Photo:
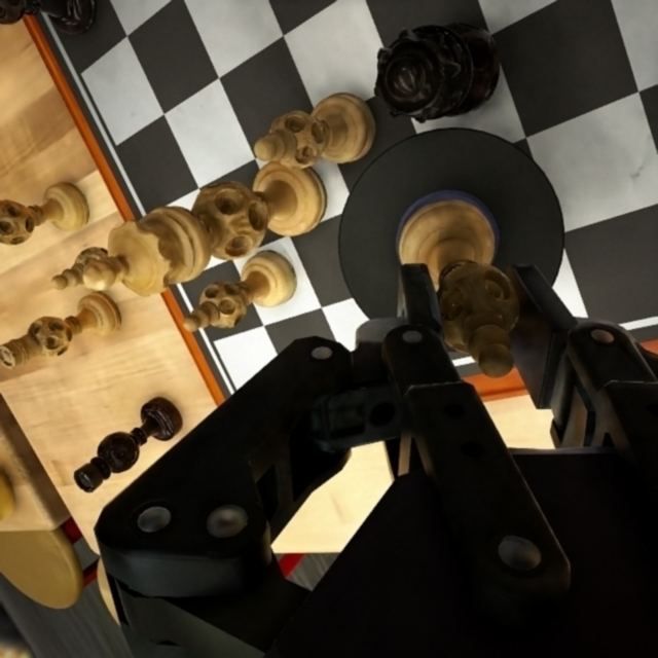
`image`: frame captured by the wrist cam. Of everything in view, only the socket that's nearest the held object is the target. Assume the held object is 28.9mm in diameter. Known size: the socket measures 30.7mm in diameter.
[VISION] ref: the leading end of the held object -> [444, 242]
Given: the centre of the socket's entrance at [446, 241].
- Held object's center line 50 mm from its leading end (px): [478, 323]
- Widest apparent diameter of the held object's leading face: 94 px
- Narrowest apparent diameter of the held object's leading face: 82 px
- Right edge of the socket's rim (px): [495, 241]
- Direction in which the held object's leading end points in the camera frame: [0.00, -0.52, 0.86]
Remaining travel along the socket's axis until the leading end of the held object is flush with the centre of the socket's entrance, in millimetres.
Hard to tell from nearly end-on: probably 0 to 20 mm. A side view would settle it.
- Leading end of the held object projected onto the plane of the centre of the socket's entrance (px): [445, 243]
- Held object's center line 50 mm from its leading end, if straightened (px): [435, 234]
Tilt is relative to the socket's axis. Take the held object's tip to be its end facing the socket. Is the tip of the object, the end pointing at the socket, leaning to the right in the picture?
No
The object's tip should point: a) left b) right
b
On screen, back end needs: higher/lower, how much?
Higher, 25°
